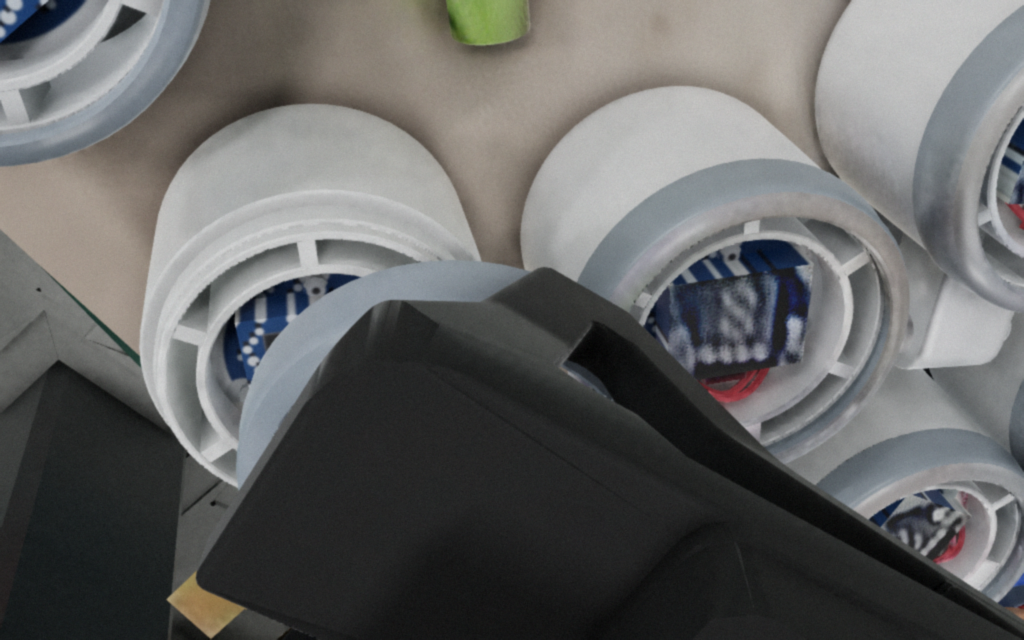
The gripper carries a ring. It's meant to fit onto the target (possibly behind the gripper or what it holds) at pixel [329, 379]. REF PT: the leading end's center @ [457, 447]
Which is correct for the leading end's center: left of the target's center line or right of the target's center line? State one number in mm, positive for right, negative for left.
+16.7
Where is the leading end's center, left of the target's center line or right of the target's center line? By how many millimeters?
Right, 16.7 mm
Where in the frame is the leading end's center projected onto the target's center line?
[338, 468]
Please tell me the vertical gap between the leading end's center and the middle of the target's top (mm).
22.2 mm
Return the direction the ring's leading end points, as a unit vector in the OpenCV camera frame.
[-0.02, -0.50, 0.86]
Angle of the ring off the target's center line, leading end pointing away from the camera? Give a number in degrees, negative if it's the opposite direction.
+2
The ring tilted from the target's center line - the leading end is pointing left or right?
Right
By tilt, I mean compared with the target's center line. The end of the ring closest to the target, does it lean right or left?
It leans right.
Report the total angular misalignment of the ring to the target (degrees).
11°
